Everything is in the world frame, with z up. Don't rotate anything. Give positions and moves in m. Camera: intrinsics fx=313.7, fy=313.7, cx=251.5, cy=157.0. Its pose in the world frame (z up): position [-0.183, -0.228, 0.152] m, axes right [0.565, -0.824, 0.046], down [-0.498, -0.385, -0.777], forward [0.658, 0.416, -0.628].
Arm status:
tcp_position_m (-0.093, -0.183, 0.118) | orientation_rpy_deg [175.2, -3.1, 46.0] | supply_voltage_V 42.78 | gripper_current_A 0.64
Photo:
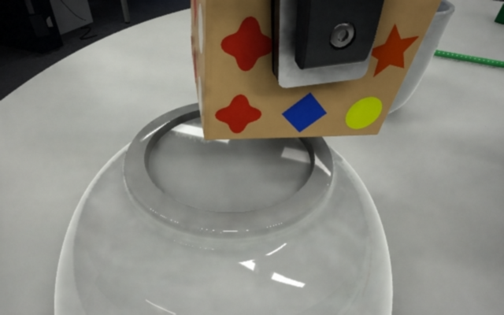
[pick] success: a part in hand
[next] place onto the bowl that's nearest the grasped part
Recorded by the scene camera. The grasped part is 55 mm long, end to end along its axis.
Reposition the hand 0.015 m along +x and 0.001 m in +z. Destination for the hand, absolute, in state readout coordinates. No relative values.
(-0.078, -0.183, 0.119)
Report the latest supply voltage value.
42.78 V
